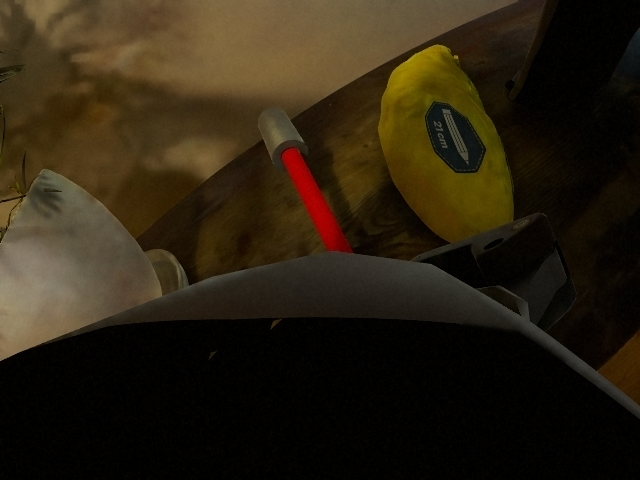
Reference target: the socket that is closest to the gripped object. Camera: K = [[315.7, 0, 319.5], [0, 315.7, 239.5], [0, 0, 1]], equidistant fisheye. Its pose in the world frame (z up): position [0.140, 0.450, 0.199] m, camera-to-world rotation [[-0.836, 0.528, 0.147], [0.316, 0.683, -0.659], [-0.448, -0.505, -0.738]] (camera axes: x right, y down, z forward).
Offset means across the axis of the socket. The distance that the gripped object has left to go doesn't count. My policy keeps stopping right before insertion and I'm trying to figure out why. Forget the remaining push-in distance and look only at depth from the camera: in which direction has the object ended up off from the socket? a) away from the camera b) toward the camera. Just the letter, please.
b
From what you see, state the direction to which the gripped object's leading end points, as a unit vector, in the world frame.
[-0.05, -0.93, 0.36]
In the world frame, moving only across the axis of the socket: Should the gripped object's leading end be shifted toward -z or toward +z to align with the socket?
-z
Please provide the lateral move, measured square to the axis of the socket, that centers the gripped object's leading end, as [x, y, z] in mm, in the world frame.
[0.8, 0.0, -4.5]
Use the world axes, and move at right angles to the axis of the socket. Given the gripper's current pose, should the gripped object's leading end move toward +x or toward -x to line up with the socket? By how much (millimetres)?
0.8 mm +x
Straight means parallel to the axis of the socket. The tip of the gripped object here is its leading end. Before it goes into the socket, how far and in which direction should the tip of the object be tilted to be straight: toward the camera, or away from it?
21.2° away from the camera
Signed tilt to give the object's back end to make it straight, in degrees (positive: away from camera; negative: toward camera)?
-21.2°
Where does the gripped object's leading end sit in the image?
(289, 152)
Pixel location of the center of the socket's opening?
(290, 156)
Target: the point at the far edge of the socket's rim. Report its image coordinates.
(294, 163)
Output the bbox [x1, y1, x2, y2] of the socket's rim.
[280, 147, 300, 165]
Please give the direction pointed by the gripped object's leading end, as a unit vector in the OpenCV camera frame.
[-0.42, -0.84, 0.34]
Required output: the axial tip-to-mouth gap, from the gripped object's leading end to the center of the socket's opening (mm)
2.4
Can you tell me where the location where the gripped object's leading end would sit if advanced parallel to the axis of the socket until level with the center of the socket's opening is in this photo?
(288, 150)
